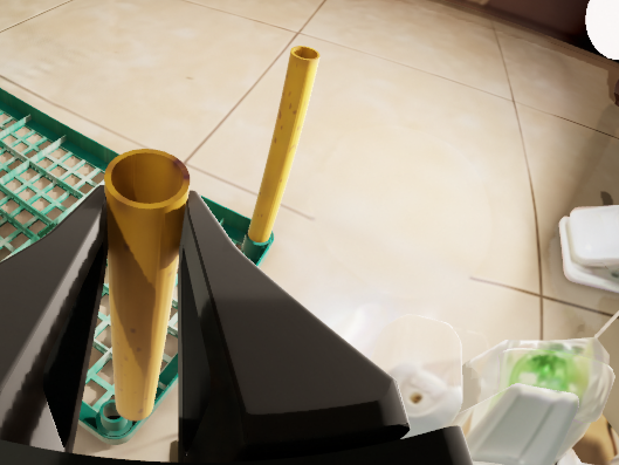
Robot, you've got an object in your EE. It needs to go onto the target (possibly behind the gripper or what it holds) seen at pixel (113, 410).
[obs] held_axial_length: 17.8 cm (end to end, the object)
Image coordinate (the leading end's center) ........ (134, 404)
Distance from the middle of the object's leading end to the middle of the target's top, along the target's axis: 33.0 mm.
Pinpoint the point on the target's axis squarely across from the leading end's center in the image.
(111, 394)

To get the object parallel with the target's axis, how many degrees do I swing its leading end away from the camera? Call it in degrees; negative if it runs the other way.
-1.1

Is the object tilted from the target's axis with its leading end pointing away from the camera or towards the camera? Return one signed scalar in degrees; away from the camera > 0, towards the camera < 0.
1.1

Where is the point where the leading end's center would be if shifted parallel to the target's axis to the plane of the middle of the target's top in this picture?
(133, 419)

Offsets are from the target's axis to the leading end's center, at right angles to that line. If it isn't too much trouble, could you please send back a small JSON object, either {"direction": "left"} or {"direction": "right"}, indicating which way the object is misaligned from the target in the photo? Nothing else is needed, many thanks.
{"direction": "right"}

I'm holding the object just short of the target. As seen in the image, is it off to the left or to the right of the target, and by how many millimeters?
To the right, 11.9 mm

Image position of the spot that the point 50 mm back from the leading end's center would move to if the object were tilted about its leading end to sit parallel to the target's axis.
(135, 372)

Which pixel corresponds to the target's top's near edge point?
(113, 422)

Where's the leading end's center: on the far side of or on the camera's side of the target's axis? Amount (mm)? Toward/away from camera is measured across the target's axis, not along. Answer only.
Camera's side, 6.3 mm

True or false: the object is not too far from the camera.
True

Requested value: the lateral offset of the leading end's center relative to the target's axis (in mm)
13.5 mm
